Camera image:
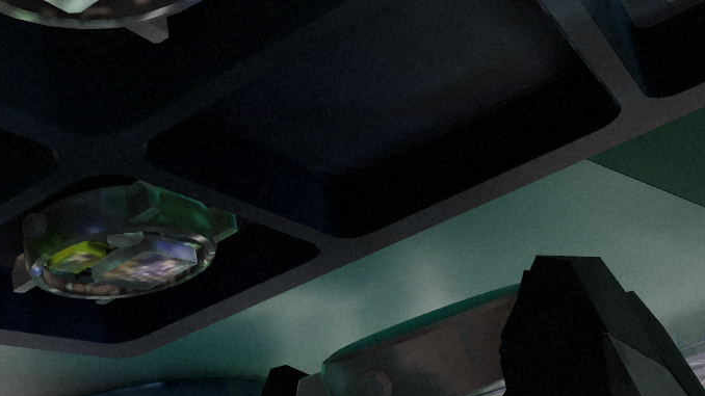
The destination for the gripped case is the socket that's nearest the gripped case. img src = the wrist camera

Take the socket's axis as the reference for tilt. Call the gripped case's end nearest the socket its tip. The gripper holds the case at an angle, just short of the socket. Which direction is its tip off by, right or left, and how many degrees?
Left, 5 degrees
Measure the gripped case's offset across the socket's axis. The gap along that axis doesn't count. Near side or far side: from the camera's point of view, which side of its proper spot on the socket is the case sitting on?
Near side
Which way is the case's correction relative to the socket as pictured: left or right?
Right
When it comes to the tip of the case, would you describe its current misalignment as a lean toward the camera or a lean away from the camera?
Toward
